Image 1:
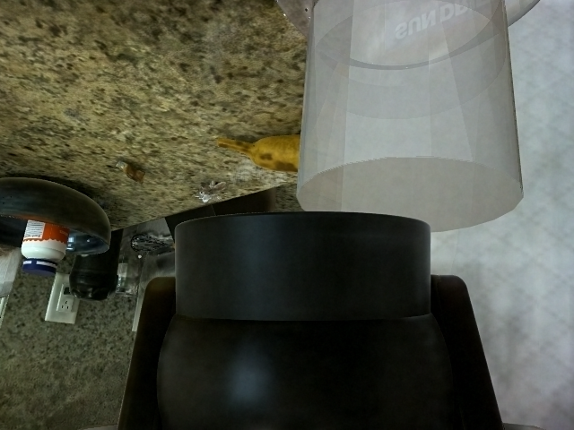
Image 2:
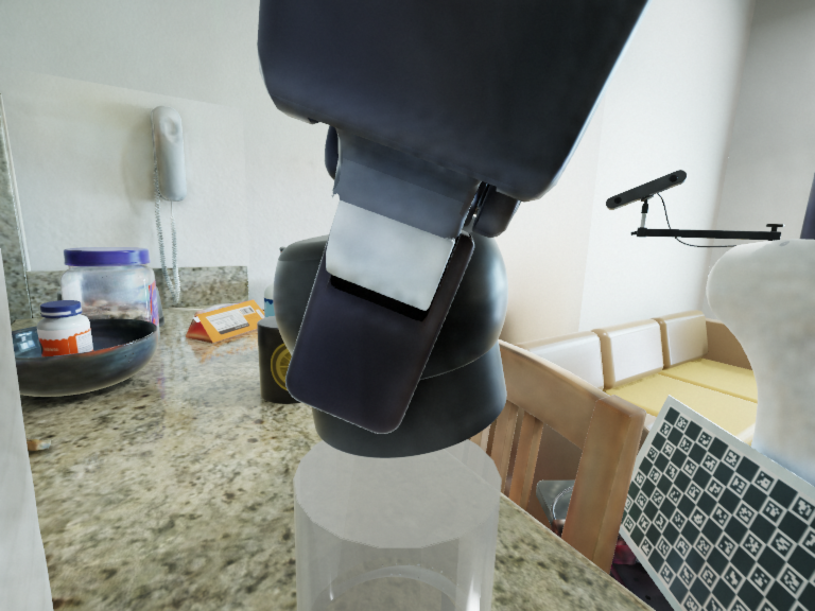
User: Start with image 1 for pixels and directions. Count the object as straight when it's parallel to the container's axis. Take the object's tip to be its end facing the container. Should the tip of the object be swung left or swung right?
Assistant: It should be swung right.
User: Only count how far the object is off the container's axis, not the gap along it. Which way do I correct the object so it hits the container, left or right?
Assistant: right
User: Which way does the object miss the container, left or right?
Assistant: left
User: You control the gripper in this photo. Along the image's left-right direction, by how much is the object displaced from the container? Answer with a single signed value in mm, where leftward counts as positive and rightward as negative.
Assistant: +19 mm
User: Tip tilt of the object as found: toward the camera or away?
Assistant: As found, the tip is tilted 10° toward the camera.
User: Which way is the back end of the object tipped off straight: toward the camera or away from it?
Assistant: The back end is tipped away from the camera.
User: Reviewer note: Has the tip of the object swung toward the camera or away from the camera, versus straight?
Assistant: The tip has swung 10° toward the camera.
